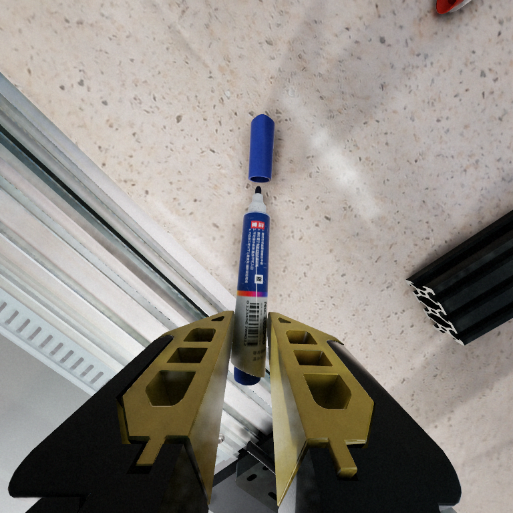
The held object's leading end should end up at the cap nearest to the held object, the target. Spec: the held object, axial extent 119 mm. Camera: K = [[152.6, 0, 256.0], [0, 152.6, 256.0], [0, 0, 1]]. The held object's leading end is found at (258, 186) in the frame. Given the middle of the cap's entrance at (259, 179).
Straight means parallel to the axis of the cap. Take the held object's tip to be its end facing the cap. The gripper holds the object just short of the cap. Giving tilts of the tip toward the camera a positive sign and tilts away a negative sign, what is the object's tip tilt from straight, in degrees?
-23°
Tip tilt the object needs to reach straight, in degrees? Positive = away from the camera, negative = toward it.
-23°
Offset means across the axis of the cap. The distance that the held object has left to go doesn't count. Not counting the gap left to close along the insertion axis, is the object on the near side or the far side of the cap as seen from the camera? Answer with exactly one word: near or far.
far
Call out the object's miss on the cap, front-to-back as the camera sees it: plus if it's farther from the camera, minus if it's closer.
+6.4 mm
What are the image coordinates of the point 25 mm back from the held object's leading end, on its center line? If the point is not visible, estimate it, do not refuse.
(256, 219)
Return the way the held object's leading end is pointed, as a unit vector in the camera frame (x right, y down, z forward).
[0.05, -0.98, 0.20]
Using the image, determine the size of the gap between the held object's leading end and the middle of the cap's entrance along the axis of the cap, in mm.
2.7 mm
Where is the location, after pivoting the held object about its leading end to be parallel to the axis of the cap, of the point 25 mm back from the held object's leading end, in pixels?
(256, 222)
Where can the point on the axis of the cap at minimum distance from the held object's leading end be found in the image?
(259, 184)
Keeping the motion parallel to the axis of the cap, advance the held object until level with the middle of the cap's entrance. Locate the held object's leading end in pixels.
(258, 182)
